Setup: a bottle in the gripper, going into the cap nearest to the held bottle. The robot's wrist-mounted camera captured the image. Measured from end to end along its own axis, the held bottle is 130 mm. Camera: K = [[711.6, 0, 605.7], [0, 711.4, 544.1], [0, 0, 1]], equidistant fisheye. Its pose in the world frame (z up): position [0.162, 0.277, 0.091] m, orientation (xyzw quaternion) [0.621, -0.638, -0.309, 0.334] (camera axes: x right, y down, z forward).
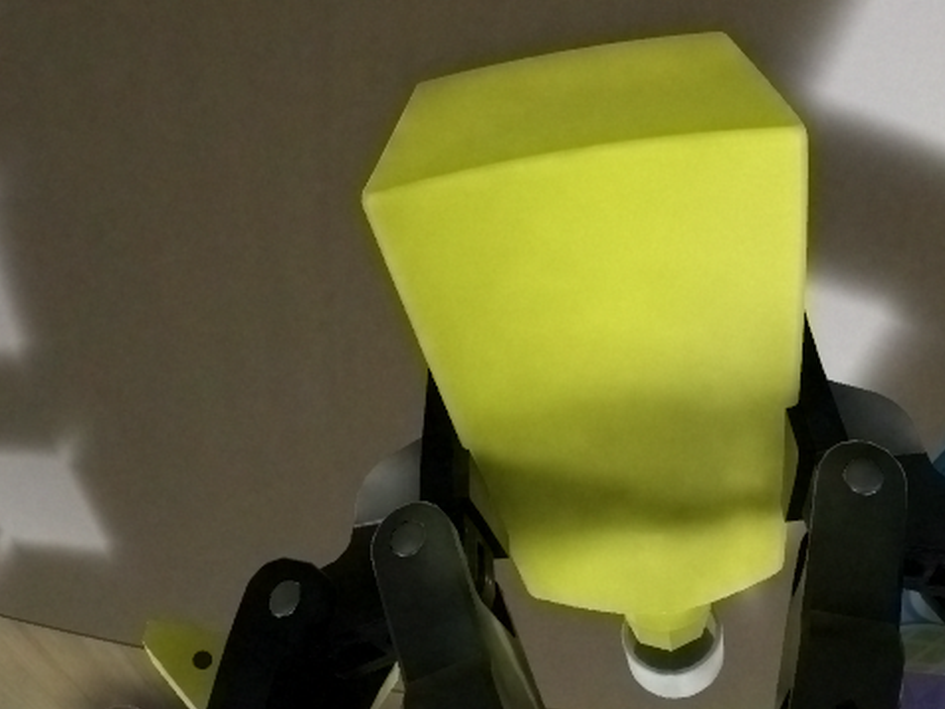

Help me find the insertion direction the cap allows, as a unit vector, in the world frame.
[-0.99, -0.16, 0.00]
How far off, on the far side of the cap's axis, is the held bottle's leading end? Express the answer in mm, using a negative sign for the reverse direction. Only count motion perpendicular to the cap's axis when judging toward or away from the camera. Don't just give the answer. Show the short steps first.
Leading end at (668, 612), cap at (671, 630)
Gap along the axis ≈ 6.7 mm
Pushed straight in, it lands at (670, 625)
Its miss has a component of 5.5 px away from the camera
Scale that way ≈ 3.33 px/mm
Offset = 5.5 / 3.33 = 1.7 mm
Answer: 1.7
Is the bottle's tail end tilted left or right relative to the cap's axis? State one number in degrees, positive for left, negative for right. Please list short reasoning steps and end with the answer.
Leading end at (668, 612)
50 mm back along its center line: (648, 488)
If it were straight, that would be at (643, 488)
The difference has a component of 4.1 px right
At about 5.05 px/mm, that's 4.1 / 5.05 = 0.8 mm
Its tail end leans asin(0.8 / 50) = 1° that way, so its leading end points left
Answer: -1
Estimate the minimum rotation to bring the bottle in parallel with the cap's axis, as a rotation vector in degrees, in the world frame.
[0, 0, 1]
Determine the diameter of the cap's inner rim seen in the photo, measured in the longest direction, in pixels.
88
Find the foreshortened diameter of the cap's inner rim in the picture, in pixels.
76
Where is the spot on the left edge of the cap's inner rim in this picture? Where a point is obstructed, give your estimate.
(628, 639)
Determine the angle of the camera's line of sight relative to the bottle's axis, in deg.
30
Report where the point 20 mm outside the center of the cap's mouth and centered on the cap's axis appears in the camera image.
(664, 591)
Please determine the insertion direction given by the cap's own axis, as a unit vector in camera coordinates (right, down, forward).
[0.17, 0.57, 0.80]
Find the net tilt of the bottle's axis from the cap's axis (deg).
1
